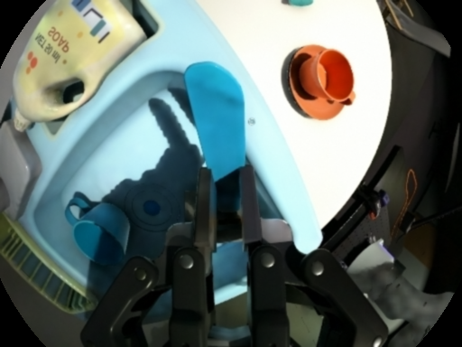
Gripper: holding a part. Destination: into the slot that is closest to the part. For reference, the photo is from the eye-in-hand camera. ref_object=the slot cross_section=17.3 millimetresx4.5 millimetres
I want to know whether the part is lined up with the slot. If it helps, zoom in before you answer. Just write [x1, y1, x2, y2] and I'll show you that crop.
[170, 150, 270, 250]
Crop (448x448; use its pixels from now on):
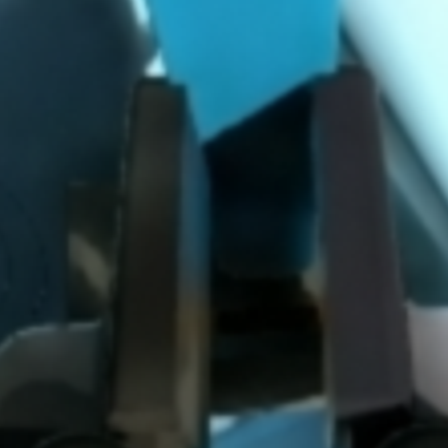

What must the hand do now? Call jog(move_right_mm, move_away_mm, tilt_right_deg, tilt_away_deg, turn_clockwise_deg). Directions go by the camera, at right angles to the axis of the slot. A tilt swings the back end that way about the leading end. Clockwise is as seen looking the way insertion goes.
jog(2.6, -7.3, 9, 9, -5)

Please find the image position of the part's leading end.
(268, 271)

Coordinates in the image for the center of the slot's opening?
(268, 319)

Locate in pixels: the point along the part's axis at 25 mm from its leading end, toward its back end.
(258, 204)

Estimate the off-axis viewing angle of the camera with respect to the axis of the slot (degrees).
25.1

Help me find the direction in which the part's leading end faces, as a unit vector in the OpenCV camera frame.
[0.05, 0.56, 0.83]

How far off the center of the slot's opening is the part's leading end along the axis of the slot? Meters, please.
0.0024 m

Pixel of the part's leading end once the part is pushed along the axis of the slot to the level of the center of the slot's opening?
(266, 277)

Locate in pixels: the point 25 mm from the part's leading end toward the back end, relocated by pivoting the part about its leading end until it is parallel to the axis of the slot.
(294, 189)
